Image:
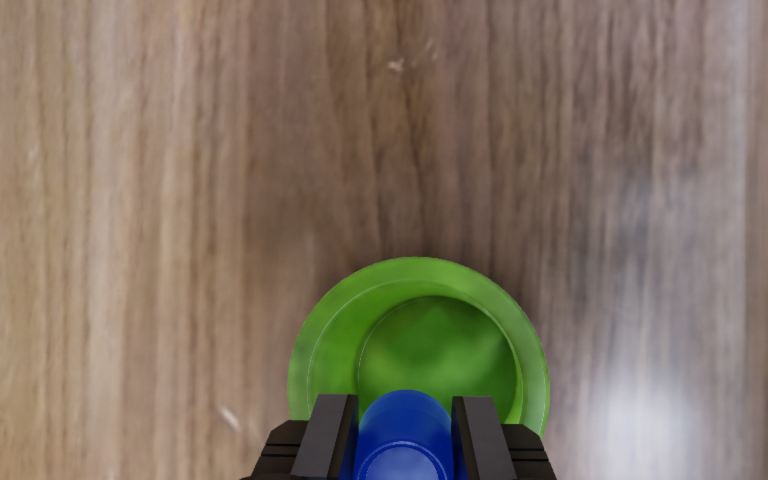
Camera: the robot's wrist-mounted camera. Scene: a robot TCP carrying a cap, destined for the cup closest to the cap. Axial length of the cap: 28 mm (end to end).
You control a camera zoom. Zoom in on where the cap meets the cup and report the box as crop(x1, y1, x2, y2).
crop(150, 50, 580, 480)
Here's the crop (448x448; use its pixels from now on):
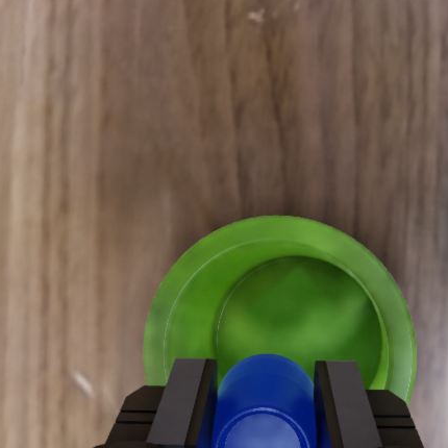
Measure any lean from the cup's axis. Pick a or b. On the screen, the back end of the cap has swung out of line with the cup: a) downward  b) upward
a
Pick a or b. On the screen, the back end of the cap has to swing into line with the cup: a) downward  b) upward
b
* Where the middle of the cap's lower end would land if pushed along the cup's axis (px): [269, 400]
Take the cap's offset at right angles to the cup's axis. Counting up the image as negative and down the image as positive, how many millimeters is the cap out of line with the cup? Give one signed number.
+8.7 mm
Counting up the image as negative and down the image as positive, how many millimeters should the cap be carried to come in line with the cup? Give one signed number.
-8.7 mm
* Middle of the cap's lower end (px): [267, 402]
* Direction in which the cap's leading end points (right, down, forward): [0.05, -0.07, 1.00]
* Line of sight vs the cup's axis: 10°
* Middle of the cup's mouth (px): [275, 353]
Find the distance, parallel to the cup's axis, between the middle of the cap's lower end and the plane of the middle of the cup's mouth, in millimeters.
Unclear when looking along the axis: probably 0 to 18 mm. A look from the side would settle it.
